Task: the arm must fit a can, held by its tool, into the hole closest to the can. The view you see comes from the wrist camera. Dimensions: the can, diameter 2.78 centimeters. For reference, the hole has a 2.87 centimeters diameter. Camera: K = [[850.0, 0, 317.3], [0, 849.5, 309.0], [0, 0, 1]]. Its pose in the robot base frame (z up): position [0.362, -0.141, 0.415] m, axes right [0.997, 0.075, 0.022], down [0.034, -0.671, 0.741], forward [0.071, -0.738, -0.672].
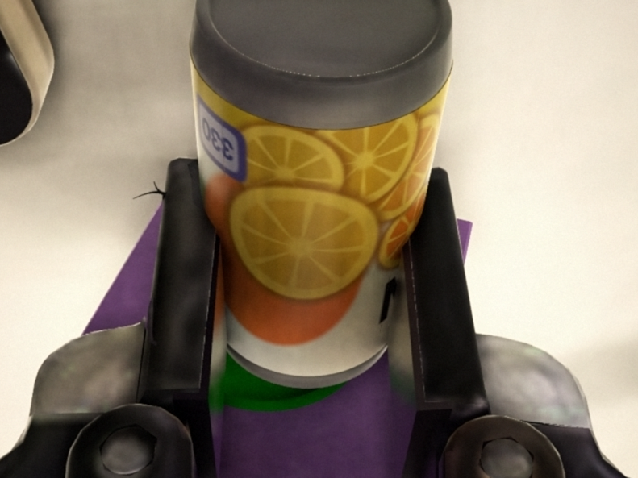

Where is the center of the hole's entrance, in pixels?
(266, 326)
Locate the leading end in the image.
(304, 313)
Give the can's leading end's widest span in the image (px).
182
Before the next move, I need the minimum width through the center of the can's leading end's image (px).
144
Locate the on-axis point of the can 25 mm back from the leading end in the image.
(313, 189)
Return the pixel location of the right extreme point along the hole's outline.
(356, 333)
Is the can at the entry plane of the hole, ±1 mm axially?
No
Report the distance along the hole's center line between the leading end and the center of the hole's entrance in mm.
8.2 mm
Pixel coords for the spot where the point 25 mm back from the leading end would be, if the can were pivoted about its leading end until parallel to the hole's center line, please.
(317, 180)
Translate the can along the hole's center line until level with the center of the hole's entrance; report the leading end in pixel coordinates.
(301, 348)
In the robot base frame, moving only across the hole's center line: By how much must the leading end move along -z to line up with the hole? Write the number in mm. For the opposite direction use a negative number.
+4.2
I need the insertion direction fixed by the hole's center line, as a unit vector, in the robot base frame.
[0.00, -1.00, 0.00]
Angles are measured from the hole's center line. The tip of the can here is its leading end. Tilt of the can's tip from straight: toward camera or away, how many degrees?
Away, 4°
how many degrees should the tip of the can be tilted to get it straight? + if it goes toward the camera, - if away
+4°
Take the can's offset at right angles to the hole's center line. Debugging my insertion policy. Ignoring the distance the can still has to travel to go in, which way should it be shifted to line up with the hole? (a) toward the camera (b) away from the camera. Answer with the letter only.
b
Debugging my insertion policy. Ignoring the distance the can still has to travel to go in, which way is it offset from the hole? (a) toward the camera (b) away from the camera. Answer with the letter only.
a
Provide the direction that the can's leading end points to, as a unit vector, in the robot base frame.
[0.02, -1.00, -0.07]
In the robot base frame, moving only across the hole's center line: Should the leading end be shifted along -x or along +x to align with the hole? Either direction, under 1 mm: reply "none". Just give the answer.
-x
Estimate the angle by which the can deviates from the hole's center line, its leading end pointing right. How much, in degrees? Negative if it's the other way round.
+1
